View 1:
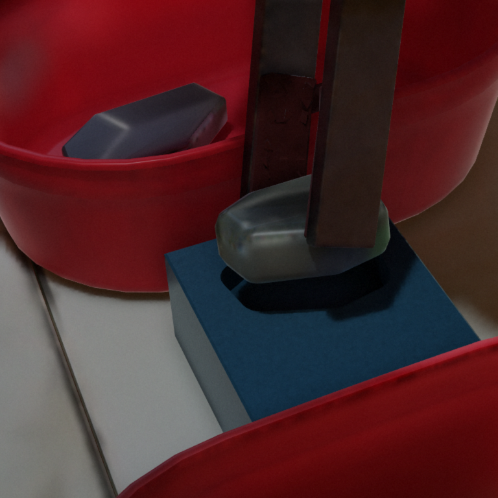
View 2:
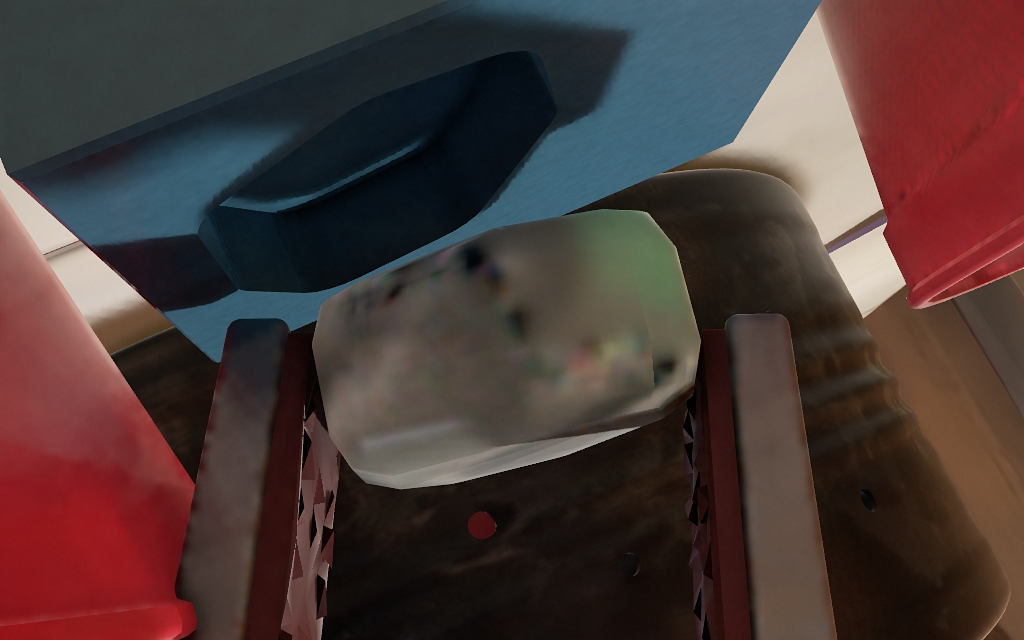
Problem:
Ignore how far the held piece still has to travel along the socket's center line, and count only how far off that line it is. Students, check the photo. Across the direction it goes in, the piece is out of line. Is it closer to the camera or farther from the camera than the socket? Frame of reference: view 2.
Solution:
Farther
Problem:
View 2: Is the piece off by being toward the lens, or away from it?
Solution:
Away from the lens, 2.2 mm.
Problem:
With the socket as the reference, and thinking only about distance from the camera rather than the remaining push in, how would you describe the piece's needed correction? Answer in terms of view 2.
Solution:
Closer to the camera
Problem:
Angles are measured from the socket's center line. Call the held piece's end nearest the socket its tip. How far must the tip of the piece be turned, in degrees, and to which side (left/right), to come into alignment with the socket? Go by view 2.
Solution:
12 degrees, left
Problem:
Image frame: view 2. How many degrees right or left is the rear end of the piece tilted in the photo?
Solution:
12° left.
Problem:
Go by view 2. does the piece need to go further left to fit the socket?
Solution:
yes
